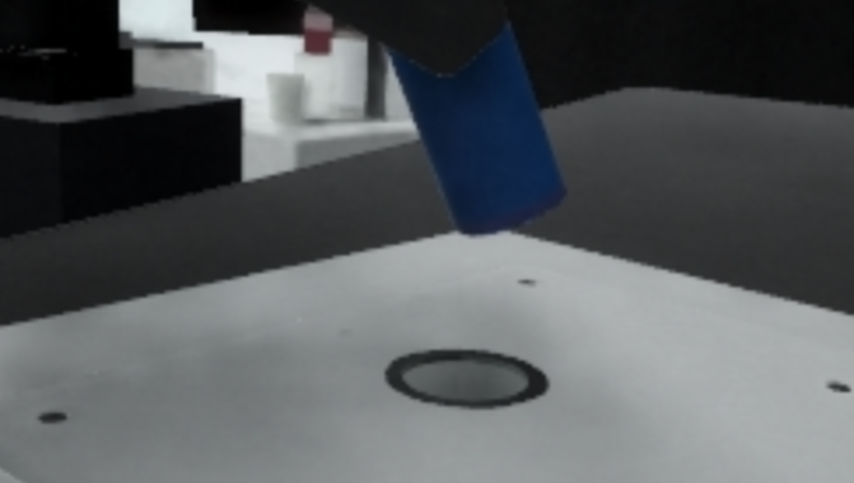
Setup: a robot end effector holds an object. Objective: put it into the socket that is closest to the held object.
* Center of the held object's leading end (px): (511, 212)
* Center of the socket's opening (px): (465, 376)
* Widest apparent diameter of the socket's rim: 127 px
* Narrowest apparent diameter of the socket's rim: 45 px
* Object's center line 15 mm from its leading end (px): (475, 109)
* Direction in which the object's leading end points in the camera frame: [0.32, 0.89, 0.32]
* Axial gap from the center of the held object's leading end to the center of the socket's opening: 21.3 mm
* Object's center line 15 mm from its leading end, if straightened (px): (519, 102)
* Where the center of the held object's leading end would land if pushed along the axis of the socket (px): (500, 359)

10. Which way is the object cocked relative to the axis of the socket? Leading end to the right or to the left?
Right

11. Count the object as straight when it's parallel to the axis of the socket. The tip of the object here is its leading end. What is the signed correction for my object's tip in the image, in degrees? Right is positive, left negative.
-23°

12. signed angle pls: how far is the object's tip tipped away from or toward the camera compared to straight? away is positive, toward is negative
+5°

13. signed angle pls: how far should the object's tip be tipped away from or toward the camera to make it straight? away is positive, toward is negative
-5°

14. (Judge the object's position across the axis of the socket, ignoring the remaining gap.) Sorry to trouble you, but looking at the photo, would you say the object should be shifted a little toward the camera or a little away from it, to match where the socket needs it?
toward

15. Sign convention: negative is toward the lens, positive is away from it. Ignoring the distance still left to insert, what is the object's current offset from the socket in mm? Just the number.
7.9

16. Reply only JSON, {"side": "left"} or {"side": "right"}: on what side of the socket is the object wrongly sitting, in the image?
{"side": "right"}

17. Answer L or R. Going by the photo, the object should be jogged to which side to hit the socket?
L
